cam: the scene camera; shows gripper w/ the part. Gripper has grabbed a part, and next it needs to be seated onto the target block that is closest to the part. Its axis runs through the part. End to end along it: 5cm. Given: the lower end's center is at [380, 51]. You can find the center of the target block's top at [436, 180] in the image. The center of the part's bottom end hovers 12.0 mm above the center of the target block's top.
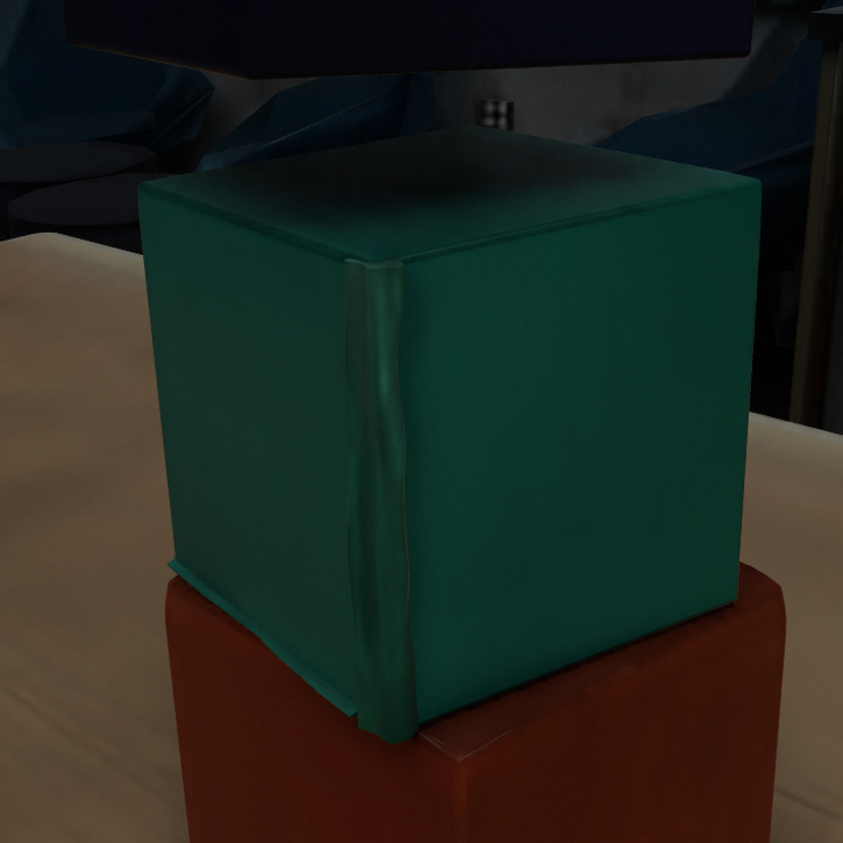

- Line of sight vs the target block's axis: 78°
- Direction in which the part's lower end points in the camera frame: [0.00, 0.94, 0.34]
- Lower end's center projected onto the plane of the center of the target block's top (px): [385, 173]
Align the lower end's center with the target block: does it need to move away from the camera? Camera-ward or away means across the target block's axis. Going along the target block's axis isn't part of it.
No
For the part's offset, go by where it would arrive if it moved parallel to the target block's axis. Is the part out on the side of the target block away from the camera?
Yes
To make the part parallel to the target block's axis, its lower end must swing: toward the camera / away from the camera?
Away
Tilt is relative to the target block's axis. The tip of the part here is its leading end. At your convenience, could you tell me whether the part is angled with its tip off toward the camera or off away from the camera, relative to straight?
Toward
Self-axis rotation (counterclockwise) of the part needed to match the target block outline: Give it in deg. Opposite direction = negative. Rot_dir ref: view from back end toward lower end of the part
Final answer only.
6
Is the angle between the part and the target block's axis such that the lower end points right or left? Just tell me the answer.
Left
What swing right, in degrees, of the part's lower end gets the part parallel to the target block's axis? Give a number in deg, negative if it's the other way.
3
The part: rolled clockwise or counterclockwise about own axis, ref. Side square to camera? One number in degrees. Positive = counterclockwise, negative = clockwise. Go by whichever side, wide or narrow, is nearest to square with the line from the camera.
28
